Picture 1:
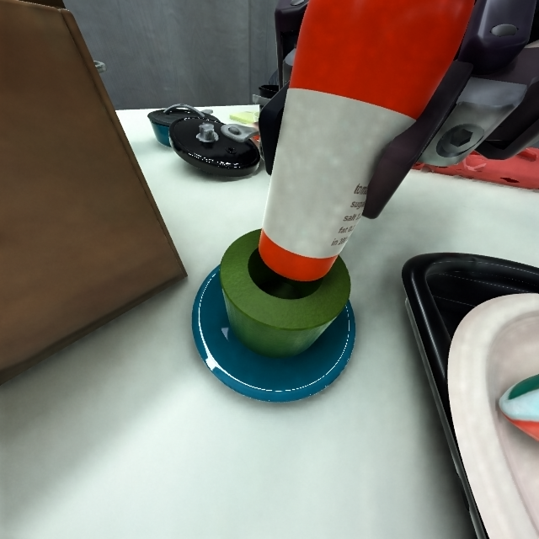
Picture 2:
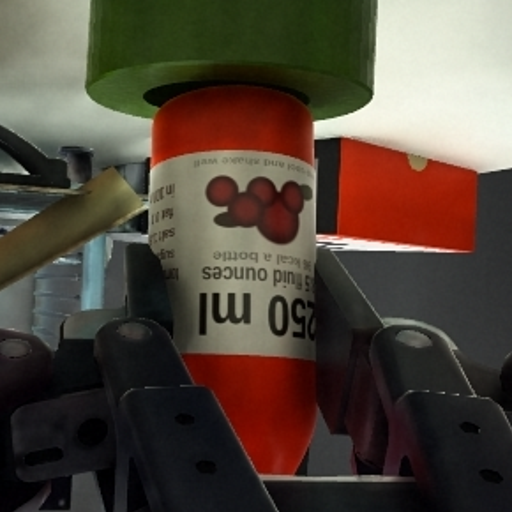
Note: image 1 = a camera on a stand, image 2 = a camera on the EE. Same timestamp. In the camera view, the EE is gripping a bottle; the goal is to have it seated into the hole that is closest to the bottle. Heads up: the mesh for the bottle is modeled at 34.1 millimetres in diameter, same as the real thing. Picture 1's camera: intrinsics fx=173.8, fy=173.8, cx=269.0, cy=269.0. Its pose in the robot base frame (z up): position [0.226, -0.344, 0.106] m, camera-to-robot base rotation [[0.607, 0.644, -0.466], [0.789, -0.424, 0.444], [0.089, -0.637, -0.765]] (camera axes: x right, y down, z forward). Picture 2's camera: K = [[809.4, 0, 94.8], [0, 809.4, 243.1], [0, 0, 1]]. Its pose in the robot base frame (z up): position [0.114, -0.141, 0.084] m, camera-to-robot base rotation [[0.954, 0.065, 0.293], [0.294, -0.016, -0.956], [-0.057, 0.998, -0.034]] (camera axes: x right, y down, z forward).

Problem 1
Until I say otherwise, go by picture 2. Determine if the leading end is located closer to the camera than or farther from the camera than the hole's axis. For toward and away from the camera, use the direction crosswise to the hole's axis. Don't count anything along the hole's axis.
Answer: closer

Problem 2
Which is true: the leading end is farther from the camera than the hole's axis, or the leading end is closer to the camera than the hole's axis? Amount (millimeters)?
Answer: closer, 3 mm

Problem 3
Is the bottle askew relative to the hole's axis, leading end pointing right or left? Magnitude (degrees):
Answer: left, 2 degrees

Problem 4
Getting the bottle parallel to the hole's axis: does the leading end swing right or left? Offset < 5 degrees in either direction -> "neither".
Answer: neither

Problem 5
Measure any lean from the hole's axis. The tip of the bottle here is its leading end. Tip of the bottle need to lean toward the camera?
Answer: Yes

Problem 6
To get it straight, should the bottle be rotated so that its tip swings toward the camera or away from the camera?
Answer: Toward the camera
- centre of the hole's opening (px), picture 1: (286,266)
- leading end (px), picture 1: (292,258)
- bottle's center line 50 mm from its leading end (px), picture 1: (344,121)
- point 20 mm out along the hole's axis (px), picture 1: (294,232)
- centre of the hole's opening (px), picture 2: (225,100)
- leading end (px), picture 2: (231,110)
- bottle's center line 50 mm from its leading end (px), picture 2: (229,345)
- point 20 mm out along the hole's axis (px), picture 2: (220,191)
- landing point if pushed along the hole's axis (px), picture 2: (232,96)
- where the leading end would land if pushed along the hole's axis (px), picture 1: (291,262)

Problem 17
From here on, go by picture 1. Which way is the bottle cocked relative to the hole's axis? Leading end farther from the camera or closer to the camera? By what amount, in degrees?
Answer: closer, 9 degrees

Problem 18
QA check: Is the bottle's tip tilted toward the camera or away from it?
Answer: The tip is tilted 9° toward the camera.
